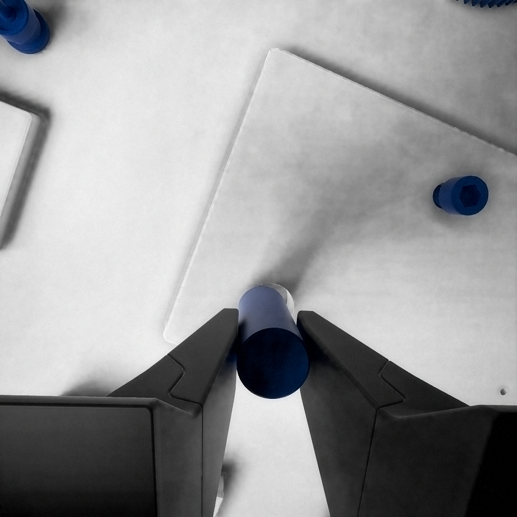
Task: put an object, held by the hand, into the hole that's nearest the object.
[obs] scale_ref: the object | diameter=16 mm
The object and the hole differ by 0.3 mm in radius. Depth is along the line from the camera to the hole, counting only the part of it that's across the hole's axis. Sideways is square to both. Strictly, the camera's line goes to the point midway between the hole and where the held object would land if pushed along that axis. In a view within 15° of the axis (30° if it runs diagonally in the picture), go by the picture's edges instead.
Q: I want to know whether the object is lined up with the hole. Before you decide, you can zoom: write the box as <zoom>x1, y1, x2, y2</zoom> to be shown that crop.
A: <zoom>190, 260, 340, 410</zoom>
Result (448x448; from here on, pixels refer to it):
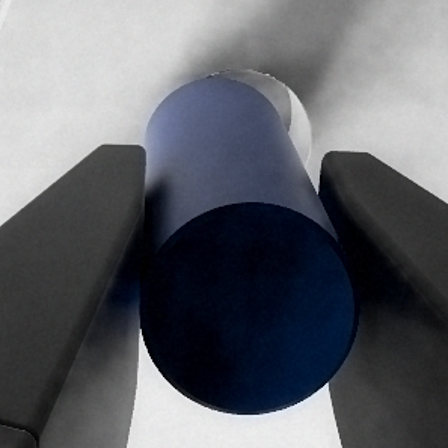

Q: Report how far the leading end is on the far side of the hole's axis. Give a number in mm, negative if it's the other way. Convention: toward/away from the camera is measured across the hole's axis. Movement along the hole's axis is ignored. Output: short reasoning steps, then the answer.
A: Leading end at [215, 147], hole at [239, 140]
Gap along the axis ≈ 6.4 mm
Pushed straight in, it lands at [210, 133]
Its miss has a component of 17.6 px closer to the camera
Scale that way ≈ 8.28 px/mm
Offset = 17.6 / 8.28 = 2.1 mm
Final answer: -2.1

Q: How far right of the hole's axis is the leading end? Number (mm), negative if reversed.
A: -2.8
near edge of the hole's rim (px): [212, 75]
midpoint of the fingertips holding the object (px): [220, 203]
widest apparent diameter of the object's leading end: 144 px
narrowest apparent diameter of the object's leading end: 139 px
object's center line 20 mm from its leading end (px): [226, 198]
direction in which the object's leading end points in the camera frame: [-0.04, -0.12, 0.99]
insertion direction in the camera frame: [-0.09, -0.13, 0.99]
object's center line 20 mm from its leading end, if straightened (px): [235, 201]
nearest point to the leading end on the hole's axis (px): [245, 154]
